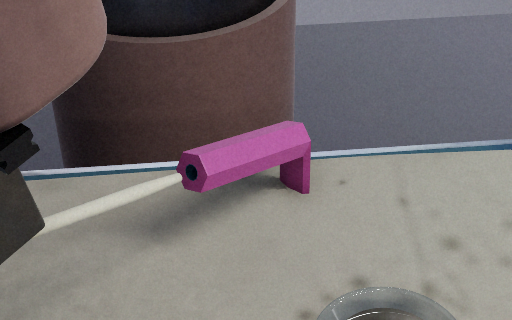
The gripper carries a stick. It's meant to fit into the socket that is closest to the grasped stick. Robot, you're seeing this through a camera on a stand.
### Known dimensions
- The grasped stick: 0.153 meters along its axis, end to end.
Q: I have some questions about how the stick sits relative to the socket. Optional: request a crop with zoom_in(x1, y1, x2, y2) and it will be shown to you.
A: zoom_in(120, 110, 220, 210)
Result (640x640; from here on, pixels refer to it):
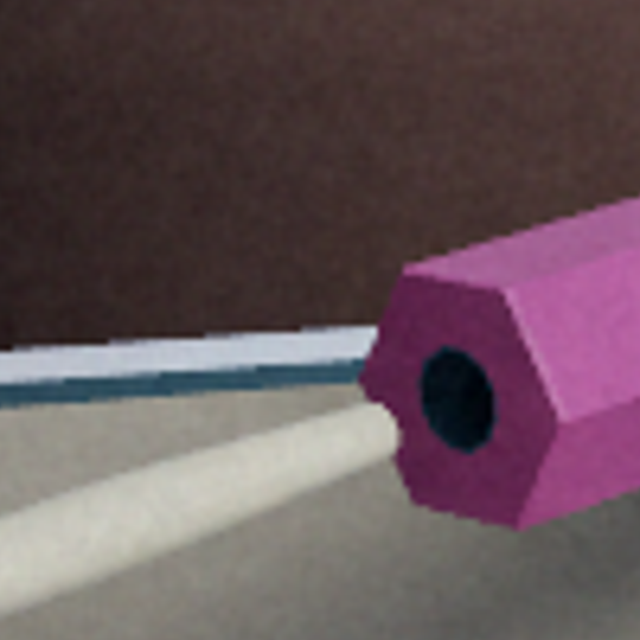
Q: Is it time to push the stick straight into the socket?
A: Yes. It's lined up and straight, so slide it straight in.
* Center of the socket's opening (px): (457, 400)
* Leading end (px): (382, 428)
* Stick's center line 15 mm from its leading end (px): (179, 502)
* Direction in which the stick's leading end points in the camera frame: [0.65, -0.24, 0.72]
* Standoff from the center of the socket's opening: 5.6 mm
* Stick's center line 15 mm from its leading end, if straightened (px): (180, 495)
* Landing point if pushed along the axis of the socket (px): (455, 405)
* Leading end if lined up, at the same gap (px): (385, 423)
